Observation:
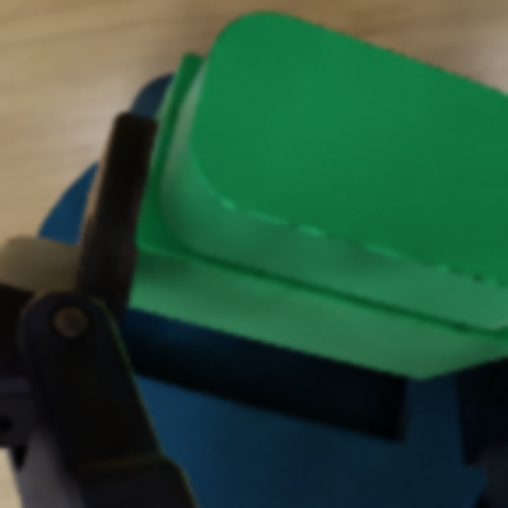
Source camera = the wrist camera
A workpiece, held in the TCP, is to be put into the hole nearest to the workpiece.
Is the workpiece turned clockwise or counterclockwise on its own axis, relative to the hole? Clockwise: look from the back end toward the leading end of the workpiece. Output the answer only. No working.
counterclockwise

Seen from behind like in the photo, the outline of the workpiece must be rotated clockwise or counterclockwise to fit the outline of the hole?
clockwise

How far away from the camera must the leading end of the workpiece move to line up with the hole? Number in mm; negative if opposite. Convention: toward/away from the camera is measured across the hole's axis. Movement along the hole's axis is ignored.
-5

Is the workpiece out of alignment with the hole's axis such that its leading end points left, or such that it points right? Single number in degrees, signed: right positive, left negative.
-13

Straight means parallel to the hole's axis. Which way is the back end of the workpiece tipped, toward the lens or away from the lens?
Toward the lens

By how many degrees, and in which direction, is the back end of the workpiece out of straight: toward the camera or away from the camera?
3°, toward the camera

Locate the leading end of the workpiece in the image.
(286,263)

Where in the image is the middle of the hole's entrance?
(271,331)

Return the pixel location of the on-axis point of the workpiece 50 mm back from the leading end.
(398,177)

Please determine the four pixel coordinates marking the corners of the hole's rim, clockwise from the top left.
(146,222), (432,296), (404,443), (100,365)

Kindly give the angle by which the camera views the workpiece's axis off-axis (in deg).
23°

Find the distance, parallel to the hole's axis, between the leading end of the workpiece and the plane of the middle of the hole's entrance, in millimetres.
Unclear from this far: about 14 to 34 mm. A closer look would help.

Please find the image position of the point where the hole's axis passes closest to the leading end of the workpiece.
(284,291)

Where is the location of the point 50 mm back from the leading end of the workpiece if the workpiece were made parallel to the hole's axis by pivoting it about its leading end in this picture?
(325,132)

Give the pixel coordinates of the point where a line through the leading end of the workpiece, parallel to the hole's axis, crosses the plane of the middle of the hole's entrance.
(273,307)
